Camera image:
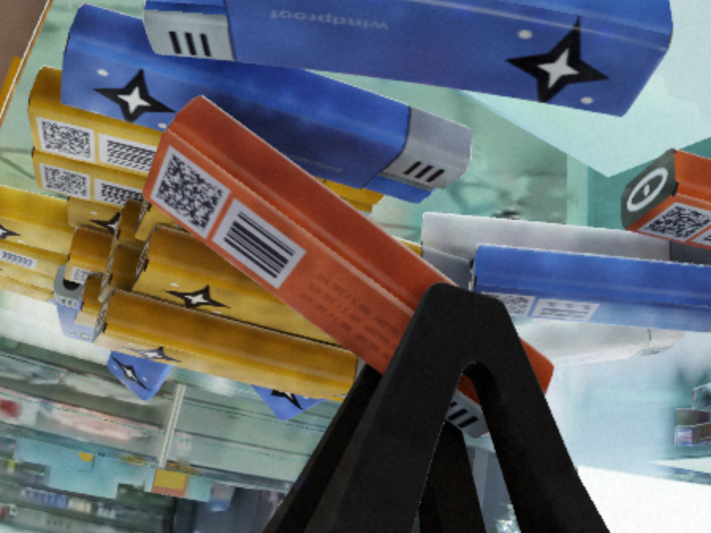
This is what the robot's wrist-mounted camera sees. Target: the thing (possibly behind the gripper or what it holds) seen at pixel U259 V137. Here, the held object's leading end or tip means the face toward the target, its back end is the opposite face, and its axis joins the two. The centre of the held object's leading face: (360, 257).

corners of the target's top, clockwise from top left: (61, 47), (471, 174), (417, 212), (57, 107)
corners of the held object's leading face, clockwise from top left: (204, 89), (562, 358), (491, 399), (173, 164)
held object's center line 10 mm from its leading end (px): (336, 293)
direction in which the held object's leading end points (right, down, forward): [0.44, -0.66, 0.61]
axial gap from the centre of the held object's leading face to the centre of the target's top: 21 mm
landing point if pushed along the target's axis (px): (373, 159)
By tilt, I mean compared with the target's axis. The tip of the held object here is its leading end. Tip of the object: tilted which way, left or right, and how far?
21° to the right
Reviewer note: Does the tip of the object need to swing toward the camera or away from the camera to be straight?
The tip needs to swing 20° toward the camera.
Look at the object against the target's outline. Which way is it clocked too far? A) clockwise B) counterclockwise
B
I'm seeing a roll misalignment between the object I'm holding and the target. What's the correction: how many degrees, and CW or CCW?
2° CW
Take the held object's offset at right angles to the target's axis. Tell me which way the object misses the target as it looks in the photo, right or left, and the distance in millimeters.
Right, 23 millimeters
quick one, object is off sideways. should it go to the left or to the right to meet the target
to the left
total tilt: 28°
